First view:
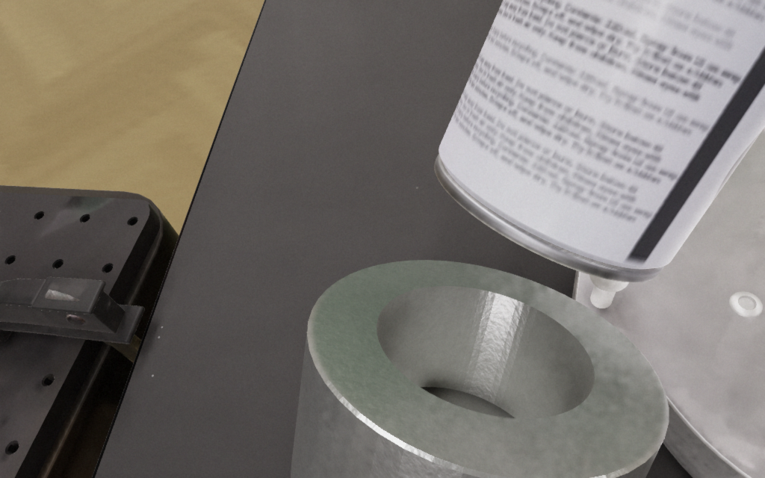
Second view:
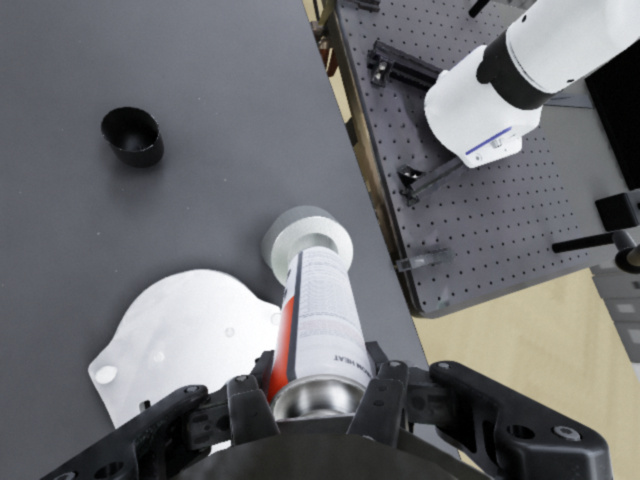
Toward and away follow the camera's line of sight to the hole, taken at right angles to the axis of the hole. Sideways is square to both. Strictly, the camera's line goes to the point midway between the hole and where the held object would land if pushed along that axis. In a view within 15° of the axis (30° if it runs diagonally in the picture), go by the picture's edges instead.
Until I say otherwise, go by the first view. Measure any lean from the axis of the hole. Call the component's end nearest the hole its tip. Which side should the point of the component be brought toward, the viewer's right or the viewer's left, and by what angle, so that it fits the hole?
The viewer's right, 12°
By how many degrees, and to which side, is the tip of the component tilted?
12° to the left
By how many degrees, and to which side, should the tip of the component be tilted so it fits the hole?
12° to the right
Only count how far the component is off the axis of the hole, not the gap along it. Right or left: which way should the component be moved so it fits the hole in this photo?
left
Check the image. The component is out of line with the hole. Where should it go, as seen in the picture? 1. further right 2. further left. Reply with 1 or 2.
2
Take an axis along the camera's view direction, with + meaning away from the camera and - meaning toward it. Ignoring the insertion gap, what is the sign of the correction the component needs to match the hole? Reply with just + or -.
+
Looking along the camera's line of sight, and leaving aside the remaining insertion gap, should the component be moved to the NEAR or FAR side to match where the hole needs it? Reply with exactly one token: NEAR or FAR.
FAR
